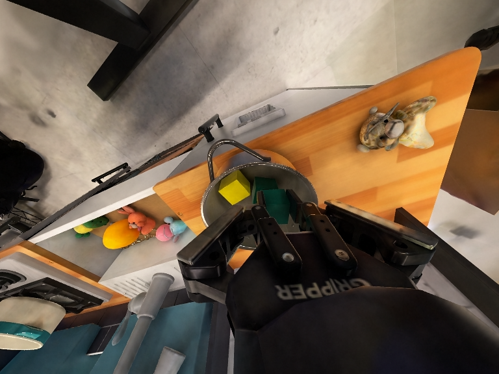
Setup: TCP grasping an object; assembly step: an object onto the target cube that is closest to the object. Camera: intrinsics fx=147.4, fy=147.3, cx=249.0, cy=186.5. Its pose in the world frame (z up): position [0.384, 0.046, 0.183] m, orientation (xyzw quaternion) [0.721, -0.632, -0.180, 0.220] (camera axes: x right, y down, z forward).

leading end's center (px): [271, 199]
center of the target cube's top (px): [265, 198]
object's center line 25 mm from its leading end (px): [275, 212]
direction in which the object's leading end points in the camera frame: [-0.04, -0.51, 0.86]
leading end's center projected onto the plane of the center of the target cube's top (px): [270, 197]
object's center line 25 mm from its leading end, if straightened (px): [274, 213]
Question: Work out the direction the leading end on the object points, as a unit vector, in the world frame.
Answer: [-0.04, 0.02, -1.00]
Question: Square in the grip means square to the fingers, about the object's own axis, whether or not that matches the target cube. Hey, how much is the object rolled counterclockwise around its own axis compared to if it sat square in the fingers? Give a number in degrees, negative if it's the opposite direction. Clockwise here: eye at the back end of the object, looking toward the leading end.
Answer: -1
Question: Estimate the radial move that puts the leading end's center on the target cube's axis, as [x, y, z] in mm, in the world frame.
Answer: [-3.2, 6.6, 0.0]
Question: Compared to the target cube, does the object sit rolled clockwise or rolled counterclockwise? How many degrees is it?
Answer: counterclockwise, 9°
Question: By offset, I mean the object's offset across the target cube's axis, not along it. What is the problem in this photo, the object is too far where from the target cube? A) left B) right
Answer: B
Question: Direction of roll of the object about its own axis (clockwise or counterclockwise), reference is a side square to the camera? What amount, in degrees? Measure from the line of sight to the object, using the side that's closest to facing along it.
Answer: clockwise, 17°
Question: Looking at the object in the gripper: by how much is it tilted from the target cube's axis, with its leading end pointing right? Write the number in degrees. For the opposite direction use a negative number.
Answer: -2
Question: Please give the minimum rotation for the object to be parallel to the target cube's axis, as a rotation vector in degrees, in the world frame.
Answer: [-1, -2, 0]
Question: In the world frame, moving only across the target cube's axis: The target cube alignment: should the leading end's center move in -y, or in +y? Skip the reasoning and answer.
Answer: +y
